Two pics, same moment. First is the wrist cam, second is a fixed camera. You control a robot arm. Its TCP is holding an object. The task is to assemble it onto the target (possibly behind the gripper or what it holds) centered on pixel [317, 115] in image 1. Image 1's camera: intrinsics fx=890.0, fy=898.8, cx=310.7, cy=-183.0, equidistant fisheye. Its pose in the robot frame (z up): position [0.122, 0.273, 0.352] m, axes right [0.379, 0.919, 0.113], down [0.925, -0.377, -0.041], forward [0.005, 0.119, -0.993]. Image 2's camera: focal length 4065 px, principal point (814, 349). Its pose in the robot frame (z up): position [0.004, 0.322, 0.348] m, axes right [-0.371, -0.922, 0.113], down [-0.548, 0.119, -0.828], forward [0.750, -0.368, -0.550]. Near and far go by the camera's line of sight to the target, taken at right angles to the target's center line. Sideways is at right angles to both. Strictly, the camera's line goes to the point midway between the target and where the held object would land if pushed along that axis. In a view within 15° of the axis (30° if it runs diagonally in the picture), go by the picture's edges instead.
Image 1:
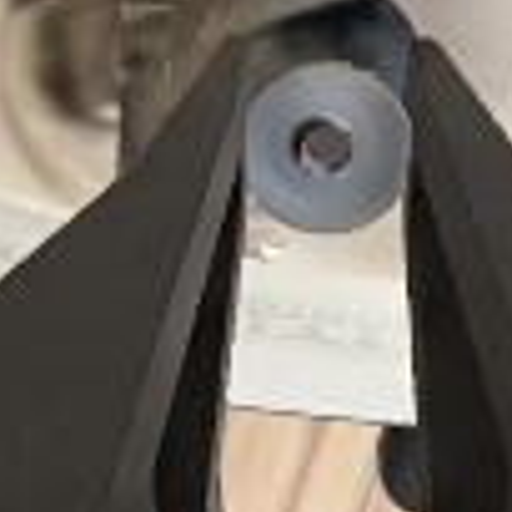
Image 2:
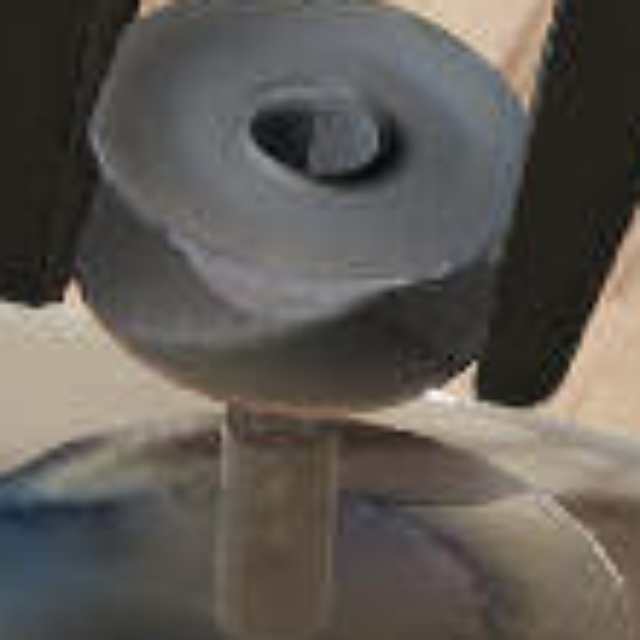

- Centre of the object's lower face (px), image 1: (326, 140)
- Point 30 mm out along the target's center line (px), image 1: (351, 194)
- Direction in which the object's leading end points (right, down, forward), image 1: [0.00, 0.20, 0.98]
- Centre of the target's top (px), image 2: (281, 418)
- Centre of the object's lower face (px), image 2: (288, 261)
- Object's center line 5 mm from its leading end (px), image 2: (303, 183)
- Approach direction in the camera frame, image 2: [-0.11, 0.83, 0.55]
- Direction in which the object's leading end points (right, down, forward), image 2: [-0.22, 0.71, 0.66]
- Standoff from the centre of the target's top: 8.6 mm
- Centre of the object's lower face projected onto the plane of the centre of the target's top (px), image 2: (281, 408)
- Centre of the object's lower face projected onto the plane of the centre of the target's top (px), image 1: (318, 121)

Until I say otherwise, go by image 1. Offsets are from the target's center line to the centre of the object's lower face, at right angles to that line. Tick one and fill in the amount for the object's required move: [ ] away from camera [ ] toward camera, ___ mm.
Toward camera, 0.8 mm

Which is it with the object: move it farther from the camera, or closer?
Move it closer to the camera, 0.8 mm.

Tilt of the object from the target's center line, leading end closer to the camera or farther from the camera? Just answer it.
Farther

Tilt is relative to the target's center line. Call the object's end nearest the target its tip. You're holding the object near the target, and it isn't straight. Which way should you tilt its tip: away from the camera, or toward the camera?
toward
